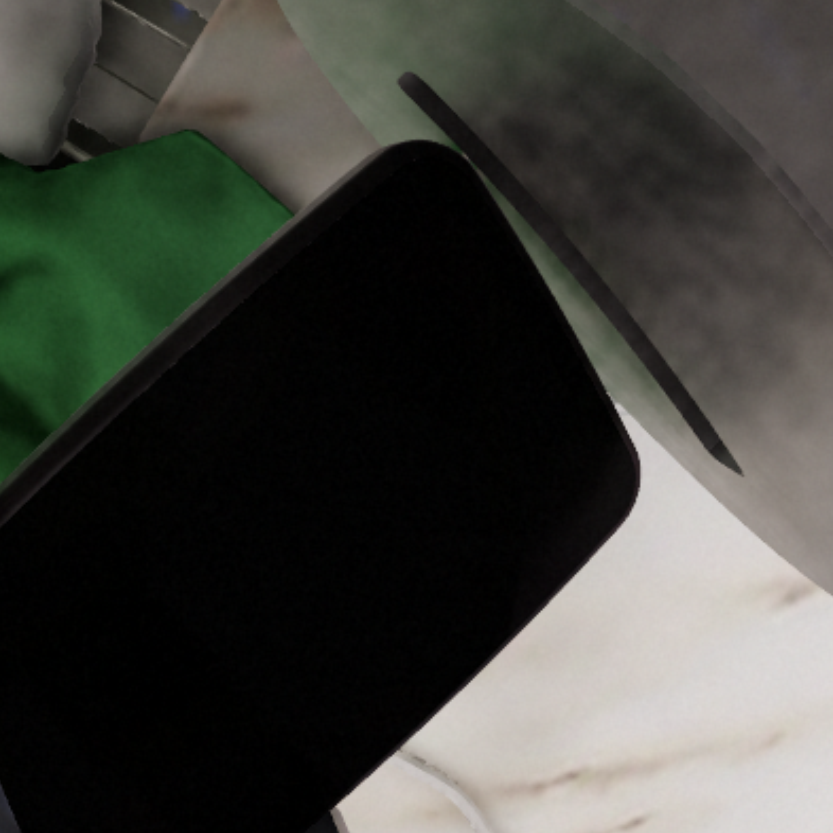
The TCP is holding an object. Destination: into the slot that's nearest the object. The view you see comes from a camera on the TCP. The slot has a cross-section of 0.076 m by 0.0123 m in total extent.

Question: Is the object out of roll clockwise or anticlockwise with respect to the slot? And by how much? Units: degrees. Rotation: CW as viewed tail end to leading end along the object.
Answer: clockwise, 9.8°
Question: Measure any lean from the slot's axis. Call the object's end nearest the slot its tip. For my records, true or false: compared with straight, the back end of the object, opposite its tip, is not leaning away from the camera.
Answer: True
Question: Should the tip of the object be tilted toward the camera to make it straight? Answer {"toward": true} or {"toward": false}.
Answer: {"toward": true}
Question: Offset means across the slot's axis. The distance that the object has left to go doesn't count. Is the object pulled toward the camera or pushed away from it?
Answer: pushed
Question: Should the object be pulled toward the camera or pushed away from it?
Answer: pulled
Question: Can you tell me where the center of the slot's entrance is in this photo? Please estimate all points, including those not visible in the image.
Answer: (592, 283)
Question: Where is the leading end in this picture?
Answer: (554, 316)
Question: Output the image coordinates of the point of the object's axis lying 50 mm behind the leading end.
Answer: (318, 544)
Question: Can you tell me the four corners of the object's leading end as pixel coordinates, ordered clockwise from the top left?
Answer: (428, 145), (461, 138), (651, 469), (617, 456)
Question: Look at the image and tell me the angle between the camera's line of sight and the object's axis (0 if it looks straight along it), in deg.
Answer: 63.5°
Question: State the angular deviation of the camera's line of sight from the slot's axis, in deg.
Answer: 77.2°
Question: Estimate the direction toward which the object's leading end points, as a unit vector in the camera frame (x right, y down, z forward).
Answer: [0.73, -0.68, 0.03]
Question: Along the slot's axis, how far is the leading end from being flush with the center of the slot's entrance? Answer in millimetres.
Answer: 5.2 mm
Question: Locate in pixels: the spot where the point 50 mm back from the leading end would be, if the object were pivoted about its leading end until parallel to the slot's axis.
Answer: (323, 537)
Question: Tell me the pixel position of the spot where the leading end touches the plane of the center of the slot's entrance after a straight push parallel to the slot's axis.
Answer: (577, 293)
